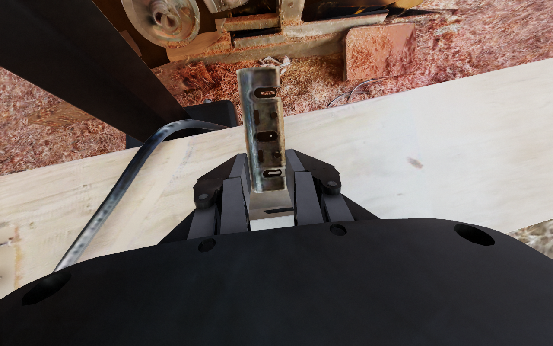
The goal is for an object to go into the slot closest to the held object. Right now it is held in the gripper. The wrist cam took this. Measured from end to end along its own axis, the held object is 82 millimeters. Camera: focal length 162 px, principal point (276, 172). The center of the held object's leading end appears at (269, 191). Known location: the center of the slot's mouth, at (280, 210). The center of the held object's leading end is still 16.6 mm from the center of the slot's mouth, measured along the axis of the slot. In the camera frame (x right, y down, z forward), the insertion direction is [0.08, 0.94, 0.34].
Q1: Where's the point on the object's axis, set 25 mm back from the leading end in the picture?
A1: (266, 159)
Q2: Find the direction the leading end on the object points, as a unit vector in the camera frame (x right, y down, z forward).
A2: [0.07, 0.95, 0.31]
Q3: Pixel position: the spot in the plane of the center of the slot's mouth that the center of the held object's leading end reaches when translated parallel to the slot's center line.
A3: (271, 209)
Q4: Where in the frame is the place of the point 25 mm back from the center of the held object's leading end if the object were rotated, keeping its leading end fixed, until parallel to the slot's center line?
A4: (266, 159)
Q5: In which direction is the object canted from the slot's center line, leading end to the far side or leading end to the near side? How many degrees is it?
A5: 1° to the near side
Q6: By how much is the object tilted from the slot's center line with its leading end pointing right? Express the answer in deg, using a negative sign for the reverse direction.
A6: -1
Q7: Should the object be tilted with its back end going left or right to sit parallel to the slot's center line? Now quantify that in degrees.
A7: 1° left
